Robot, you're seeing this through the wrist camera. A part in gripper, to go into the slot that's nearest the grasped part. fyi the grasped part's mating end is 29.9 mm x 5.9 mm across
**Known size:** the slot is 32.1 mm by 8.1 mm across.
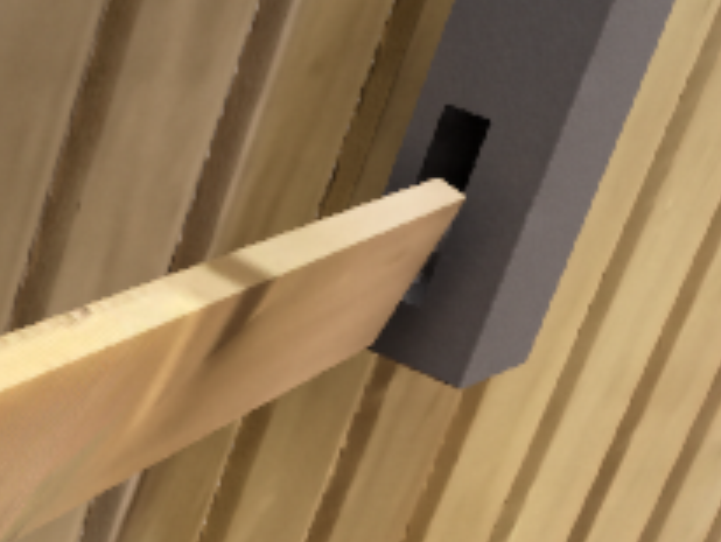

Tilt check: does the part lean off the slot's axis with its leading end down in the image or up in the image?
up
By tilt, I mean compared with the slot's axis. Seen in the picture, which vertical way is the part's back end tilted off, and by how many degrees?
Down, 7°
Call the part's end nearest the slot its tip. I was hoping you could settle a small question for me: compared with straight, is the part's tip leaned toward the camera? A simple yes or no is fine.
Yes
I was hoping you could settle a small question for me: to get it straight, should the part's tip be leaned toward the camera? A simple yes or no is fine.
No
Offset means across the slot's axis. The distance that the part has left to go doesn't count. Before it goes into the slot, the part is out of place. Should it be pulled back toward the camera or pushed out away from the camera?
Pulled back
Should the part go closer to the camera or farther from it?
Closer
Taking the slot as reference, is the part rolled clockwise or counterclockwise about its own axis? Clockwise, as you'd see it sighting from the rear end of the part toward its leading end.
clockwise
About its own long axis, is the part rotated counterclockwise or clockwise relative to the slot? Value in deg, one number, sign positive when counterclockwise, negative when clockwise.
-14
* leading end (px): (404, 263)
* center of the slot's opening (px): (432, 207)
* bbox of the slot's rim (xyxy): [375, 103, 492, 307]
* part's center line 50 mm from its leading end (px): (259, 330)
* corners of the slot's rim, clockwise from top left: (445, 103), (492, 120), (419, 307), (375, 289)
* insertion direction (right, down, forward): [0.49, -0.15, 0.86]
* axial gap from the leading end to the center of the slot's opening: 3.9 mm
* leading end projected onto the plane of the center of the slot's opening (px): (412, 262)
